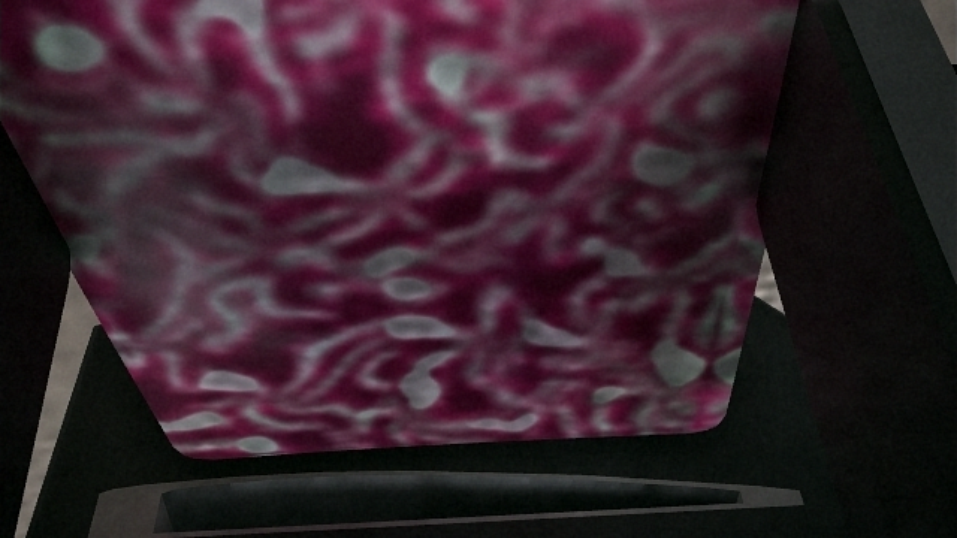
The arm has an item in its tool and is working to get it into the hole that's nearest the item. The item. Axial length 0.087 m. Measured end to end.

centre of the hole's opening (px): (453, 493)
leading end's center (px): (450, 444)
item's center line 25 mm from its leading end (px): (429, 302)
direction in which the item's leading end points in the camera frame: [0.06, 0.64, 0.77]
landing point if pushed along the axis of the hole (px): (449, 476)
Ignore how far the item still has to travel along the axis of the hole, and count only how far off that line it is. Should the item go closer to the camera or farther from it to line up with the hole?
Closer
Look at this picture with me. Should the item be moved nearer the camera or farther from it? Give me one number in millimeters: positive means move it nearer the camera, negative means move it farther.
+2.2 mm
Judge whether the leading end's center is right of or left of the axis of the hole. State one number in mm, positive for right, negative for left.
-0.4
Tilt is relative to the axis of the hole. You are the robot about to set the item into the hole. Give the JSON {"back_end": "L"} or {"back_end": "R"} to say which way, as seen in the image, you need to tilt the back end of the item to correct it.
{"back_end": "R"}
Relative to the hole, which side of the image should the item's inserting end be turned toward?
Left
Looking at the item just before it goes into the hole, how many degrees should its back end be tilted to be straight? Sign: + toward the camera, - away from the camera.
-6°
